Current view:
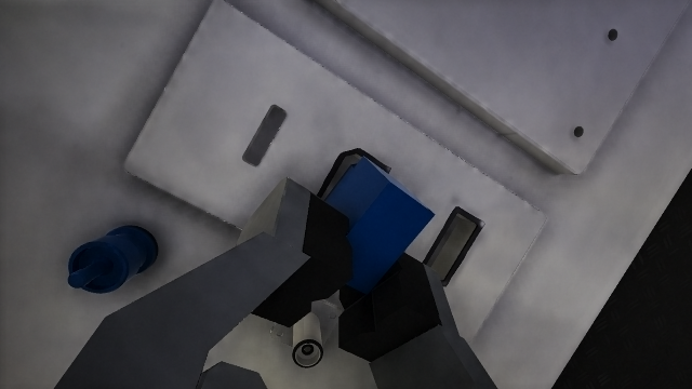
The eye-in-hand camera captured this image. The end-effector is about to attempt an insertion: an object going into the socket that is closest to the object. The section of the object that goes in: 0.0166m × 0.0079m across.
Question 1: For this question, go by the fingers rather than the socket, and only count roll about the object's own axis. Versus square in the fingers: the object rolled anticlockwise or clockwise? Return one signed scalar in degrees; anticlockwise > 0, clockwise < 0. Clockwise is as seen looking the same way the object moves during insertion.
+0.7
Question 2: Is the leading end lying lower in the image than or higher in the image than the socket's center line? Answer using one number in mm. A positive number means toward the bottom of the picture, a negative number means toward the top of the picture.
0
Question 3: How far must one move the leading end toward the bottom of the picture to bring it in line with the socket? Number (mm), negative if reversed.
0
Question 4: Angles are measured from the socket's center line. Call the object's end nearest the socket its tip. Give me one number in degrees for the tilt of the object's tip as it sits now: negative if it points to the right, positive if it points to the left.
+2.9°
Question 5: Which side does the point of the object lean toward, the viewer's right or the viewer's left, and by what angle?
The viewer's left, 2.9°
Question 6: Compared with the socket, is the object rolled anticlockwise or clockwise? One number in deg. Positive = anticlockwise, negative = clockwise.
-4.3
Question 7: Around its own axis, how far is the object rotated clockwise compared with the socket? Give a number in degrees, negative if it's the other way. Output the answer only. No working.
+4.3
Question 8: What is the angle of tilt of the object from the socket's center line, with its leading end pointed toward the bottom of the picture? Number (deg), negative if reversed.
-14.0
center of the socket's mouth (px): (349, 189)
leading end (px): (348, 191)
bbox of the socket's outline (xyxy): [319, 154, 382, 228]
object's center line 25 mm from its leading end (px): (375, 237)
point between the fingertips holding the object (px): (344, 240)
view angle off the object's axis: 24.5 deg
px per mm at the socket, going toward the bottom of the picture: 3.5
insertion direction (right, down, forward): [-0.16, -0.14, 0.98]
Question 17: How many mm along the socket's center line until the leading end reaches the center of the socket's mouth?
Unclear when looking along the axis: about 0 to 11 mm. A look from the side would settle it.
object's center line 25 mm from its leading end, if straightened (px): (369, 207)
